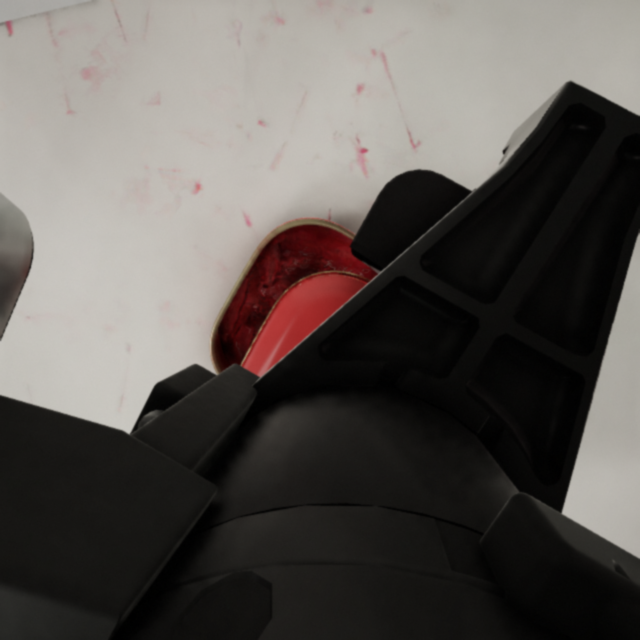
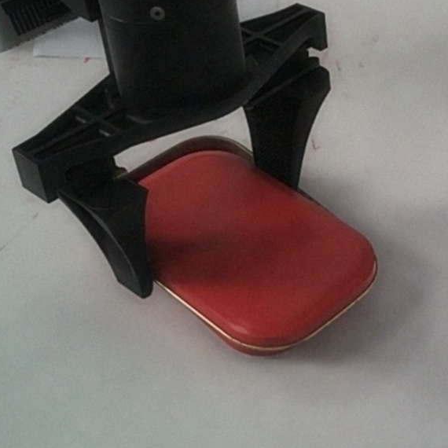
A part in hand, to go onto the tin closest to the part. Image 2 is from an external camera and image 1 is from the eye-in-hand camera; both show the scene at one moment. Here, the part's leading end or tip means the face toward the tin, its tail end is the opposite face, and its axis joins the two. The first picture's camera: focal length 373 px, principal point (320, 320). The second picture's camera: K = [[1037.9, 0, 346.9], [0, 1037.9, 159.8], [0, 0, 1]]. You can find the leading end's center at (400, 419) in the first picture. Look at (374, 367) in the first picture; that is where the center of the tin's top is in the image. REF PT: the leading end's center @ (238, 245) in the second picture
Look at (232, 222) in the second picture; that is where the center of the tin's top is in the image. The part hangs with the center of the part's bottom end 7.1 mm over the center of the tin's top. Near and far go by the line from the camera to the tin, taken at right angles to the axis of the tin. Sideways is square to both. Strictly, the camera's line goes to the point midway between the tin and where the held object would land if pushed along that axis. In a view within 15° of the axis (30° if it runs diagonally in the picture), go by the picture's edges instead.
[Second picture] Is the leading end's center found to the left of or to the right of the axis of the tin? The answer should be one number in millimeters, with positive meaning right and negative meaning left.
1.5
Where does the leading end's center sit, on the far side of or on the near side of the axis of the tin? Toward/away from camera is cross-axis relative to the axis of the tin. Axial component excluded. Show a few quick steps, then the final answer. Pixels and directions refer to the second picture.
The second picture: leading end at (238, 245), tin at (232, 222)
The first picture: leading end at (400, 419), tin at (374, 367)
Let g be the gap along the axis, d the offset away from the second picture's camera, and s the offset to the right in the second picture
s ≈ 1.5 mm
In the second picture it looks -11.5 mm out along the axis: 0.68 g + 0.73 d = -11.5
In the first picture it looks 23.3 mm out along the axis: 0.4 g - 0.92 d + 0.03 s = 23.3
Solving: g = 7.0 mm, d = -22.2 mm
Answer: Near side
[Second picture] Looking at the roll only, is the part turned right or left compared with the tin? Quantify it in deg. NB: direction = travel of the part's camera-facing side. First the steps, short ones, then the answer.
Across its leading end, its midline runs from (168, 293) to (301, 202)
Matched to the tin, that would run from (165, 291) to (304, 203)
So it's rolled about 2° right
Answer: 2° right
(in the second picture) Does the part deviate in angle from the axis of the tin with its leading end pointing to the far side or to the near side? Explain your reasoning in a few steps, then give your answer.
If it were straight, the part would be seen about 42° from end-on
It's seen about 47° from end-on
Its tail end leans 47 - 42 = 5° to the far side, so its leading end points to the near side
Answer: Near side
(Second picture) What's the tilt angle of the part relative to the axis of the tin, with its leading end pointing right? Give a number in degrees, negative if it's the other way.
0
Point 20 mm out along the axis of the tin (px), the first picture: (383, 387)
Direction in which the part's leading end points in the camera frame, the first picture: [0.02, -0.17, 0.99]
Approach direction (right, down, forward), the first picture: [-0.02, -0.24, 0.97]
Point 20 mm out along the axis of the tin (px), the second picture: (230, 194)
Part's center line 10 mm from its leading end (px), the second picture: (236, 230)
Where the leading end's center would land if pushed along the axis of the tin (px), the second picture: (239, 255)
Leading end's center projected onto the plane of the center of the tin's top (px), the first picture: (396, 411)
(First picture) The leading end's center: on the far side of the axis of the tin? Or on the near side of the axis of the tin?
Far side
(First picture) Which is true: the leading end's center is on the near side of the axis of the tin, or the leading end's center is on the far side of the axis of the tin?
Far side
